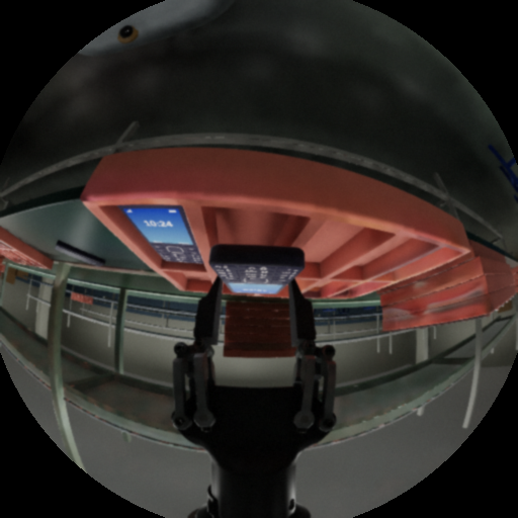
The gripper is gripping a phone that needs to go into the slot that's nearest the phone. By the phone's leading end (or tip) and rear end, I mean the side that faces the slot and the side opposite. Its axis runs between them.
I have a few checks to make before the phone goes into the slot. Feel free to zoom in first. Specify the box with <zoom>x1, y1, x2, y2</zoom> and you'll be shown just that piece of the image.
<zoom>100, 120, 380, 400</zoom>
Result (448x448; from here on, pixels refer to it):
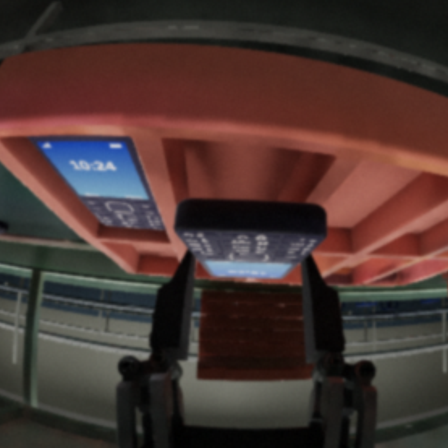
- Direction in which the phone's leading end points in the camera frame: [0.03, -0.95, 0.30]
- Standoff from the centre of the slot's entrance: 13.7 mm
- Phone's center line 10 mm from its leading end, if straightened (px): (248, 258)
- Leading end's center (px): (249, 240)
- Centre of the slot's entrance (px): (235, 215)
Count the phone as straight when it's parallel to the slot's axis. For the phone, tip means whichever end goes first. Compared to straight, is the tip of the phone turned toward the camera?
Yes
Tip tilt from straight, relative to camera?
3° toward the camera.
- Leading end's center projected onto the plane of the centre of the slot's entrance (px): (249, 217)
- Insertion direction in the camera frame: [0.03, -0.94, 0.34]
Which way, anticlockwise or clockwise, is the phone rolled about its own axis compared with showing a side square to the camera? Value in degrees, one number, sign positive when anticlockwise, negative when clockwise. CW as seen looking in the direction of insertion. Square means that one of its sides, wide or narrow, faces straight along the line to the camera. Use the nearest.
0
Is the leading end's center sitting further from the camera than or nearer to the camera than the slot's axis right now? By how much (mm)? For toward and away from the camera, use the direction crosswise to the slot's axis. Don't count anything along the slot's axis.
Can't tell exactly from this view: somewhere between 5.0 mm nearer and 6.0 mm further. A closer look or another angle would help.
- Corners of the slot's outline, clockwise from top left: (161, 137), (337, 155), (268, 249), (186, 244)
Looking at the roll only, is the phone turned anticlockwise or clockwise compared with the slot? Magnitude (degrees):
Anticlockwise, 6°
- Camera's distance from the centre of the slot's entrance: 17.0 cm
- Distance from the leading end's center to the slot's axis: 8.7 mm
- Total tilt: 3°
